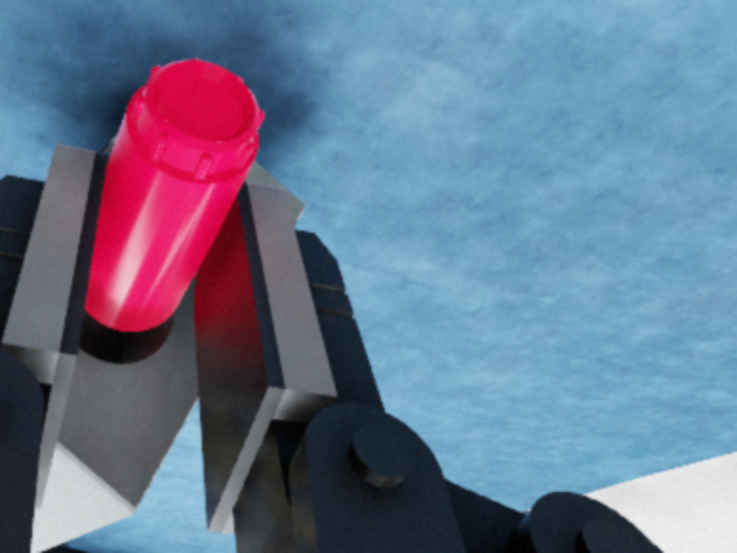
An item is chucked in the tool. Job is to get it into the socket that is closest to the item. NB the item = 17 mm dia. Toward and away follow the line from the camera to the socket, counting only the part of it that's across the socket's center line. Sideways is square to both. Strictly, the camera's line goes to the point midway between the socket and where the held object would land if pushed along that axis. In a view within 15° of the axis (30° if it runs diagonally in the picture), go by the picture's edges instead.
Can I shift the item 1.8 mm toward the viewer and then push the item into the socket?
Not yet. Swing the item's back end 12° toward the bottom of the picture and 8° away from the viewer, pivoting on its leading end. Then make that move, and push it straight in.
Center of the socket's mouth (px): (114, 295)
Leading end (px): (127, 281)
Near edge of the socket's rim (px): (67, 337)
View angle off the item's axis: 30°
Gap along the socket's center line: 2.5 mm
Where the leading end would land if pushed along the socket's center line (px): (120, 288)
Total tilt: 15°
